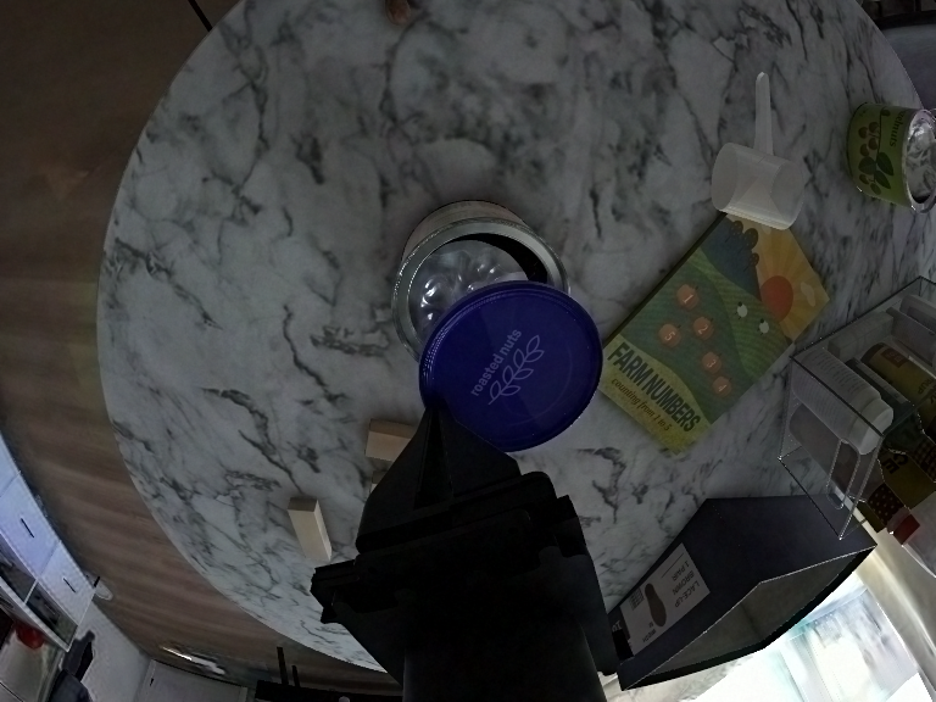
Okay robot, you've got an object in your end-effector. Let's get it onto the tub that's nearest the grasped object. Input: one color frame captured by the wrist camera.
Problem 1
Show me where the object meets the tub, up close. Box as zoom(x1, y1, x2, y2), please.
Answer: zoom(310, 130, 680, 500)
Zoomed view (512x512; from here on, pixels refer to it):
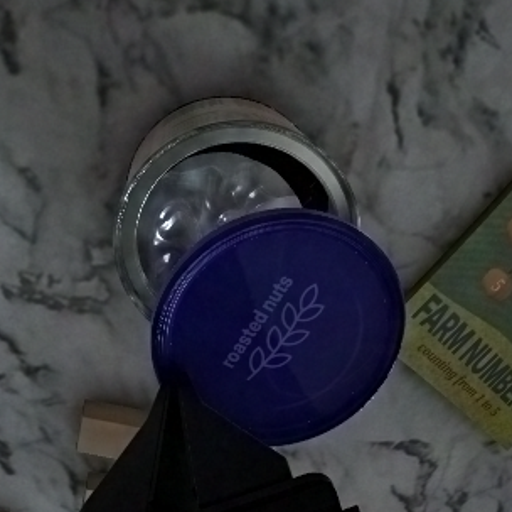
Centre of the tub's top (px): (239, 245)
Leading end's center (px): (280, 333)
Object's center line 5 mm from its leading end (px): (283, 340)
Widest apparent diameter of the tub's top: 249 px
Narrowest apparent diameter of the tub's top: 228 px
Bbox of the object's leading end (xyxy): [149, 207, 399, 437]
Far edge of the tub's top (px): (271, 347)
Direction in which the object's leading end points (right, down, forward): [-0.13, -0.41, 0.90]
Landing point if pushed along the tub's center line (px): (273, 313)
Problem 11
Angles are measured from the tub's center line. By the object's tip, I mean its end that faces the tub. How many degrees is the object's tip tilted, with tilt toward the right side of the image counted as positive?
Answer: -4.1°
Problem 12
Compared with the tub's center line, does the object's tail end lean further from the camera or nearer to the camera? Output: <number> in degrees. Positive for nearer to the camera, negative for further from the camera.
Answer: 2.4
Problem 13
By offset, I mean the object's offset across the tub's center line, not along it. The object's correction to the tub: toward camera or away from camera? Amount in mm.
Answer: Toward camera, 29 mm.
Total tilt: 4.8°
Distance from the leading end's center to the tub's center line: 2.9 cm
